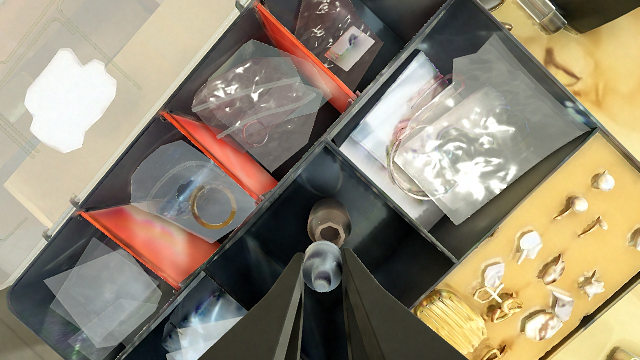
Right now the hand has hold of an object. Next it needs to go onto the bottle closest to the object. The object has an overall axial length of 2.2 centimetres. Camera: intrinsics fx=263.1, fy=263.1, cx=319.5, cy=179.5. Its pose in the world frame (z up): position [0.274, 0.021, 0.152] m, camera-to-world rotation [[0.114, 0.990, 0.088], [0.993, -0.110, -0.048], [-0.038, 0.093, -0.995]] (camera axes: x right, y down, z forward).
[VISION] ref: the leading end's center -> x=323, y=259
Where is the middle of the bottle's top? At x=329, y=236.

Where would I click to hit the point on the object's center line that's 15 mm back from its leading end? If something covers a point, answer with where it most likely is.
x=322, y=275

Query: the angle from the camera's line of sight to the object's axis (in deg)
22

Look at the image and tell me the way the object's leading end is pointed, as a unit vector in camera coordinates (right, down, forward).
[0.04, -0.09, 1.00]

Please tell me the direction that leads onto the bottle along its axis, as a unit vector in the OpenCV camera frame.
[0.04, -0.09, 0.99]

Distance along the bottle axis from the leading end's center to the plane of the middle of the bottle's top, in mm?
2.6 mm

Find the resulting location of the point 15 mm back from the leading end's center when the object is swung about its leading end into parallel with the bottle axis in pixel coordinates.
x=322, y=275

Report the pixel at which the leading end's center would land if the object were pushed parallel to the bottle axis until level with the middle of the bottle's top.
x=323, y=257

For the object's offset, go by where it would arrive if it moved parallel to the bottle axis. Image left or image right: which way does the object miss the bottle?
Image left

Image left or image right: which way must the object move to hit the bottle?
Image right

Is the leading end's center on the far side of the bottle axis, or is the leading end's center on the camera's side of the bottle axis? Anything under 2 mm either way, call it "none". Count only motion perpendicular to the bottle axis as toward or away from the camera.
far side

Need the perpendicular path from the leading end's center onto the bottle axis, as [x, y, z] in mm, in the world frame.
[-8.7, 3.5, 0.0]

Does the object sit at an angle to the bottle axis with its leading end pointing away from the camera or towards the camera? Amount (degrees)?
0°

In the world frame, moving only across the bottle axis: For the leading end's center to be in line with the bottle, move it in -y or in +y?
+y

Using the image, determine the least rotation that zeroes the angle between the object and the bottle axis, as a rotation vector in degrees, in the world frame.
[0, 0, 0]
